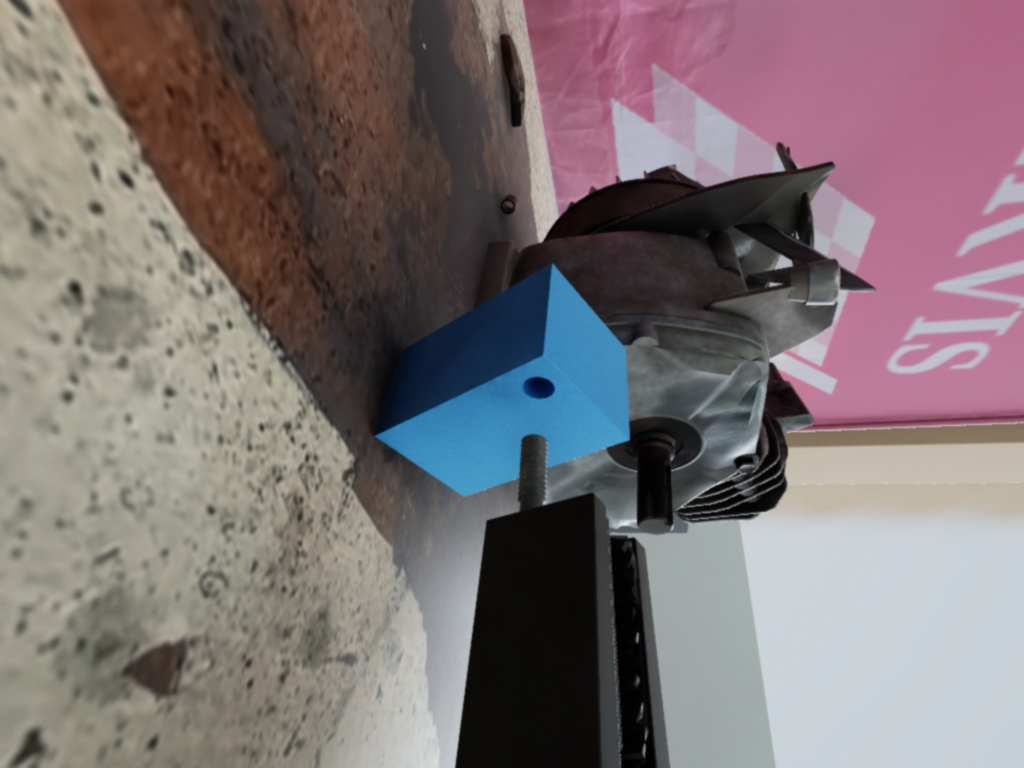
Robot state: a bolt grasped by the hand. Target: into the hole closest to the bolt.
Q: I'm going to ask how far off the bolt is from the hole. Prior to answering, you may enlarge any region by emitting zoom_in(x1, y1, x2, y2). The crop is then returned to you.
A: zoom_in(420, 320, 640, 540)
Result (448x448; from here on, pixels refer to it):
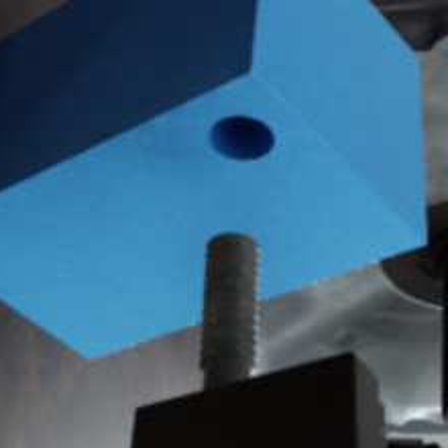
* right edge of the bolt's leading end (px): [260, 250]
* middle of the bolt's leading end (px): [233, 249]
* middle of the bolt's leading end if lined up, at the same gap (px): [234, 212]
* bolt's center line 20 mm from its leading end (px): [227, 371]
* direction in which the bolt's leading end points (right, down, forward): [0.06, -0.74, 0.67]
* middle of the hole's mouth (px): [241, 138]
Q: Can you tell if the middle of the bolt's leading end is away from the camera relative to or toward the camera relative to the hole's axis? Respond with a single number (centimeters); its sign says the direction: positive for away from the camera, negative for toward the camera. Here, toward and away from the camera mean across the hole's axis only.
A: 0.86
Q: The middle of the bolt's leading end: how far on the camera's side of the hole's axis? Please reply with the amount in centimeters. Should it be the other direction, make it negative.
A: -0.86
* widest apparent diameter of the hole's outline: 67 px
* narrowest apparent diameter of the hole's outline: 44 px
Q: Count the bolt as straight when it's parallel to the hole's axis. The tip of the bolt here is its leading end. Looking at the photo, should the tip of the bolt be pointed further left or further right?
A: It should be pointed further right.
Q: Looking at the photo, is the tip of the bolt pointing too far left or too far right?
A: It's pointing too far left.
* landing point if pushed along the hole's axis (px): [240, 176]
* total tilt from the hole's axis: 3°
